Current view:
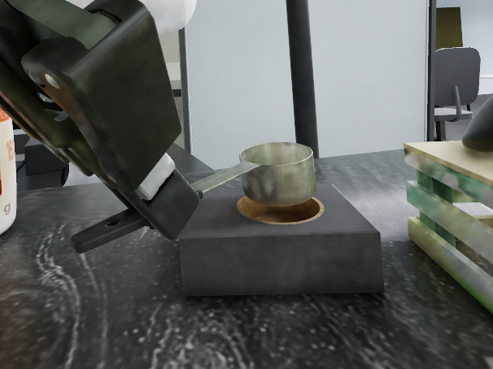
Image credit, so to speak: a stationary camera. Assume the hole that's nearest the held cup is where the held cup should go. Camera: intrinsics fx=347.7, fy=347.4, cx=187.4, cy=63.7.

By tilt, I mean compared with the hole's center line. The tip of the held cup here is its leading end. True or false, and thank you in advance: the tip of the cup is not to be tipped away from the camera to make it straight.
True
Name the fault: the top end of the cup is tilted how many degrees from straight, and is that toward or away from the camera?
4 degrees toward the camera
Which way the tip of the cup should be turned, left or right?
It should be turned to the left.
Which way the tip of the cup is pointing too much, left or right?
It points too much to the right.
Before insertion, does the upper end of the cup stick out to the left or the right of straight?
left
